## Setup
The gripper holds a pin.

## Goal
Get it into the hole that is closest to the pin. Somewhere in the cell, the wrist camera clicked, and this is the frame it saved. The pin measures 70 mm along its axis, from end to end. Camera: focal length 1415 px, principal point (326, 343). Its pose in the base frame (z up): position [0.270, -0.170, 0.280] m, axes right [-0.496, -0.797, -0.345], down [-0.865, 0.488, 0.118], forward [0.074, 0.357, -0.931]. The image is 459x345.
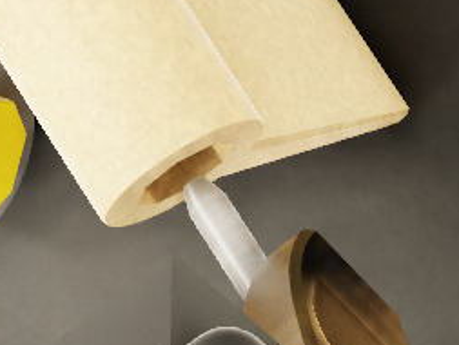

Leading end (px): (193, 182)
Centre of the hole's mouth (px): (185, 174)
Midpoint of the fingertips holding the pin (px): (278, 323)
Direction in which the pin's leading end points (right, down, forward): [-0.54, -0.84, 0.11]
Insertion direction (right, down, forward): [-0.54, -0.84, 0.09]
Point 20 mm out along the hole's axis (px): (259, 289)
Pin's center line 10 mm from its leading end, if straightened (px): (230, 240)
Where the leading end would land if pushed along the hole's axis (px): (184, 168)
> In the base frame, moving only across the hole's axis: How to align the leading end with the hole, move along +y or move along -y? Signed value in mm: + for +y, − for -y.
1.4
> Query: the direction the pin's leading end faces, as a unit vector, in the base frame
[1.00, 0.06, -0.01]
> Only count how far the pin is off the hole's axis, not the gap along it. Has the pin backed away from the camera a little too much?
No
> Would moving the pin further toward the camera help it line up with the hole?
No
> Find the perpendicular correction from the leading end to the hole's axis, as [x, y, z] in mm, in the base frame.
[-0.1, 1.4, -2.5]
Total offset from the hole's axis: 2.9 mm
